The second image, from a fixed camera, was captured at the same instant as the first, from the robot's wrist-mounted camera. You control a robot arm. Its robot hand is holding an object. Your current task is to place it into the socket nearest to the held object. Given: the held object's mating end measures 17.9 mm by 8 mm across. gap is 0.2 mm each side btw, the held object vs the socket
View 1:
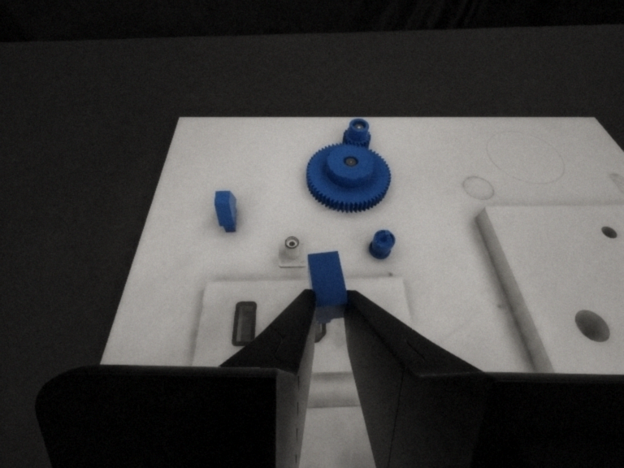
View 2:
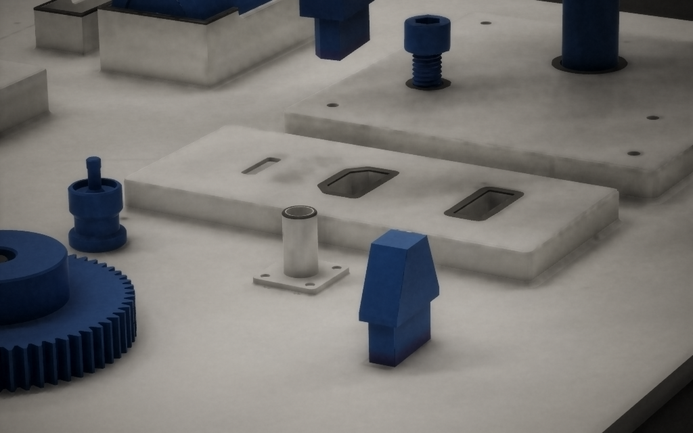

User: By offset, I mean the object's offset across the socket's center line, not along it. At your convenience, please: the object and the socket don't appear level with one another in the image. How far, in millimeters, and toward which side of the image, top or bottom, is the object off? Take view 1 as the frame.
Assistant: Toward the bottom, 1.2 mm

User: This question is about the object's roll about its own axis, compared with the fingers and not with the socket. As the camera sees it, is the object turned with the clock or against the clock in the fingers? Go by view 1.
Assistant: against

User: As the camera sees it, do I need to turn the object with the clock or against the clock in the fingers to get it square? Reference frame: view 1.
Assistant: with

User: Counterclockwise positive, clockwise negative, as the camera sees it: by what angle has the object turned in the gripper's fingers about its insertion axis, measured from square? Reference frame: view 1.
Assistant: 8°

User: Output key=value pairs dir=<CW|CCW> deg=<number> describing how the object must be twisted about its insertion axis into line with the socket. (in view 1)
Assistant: dir=CW deg=4

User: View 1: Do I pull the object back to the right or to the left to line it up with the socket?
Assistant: left

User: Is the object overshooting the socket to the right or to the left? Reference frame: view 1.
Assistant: right

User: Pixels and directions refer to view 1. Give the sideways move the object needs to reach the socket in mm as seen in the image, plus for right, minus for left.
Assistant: -4.2 mm
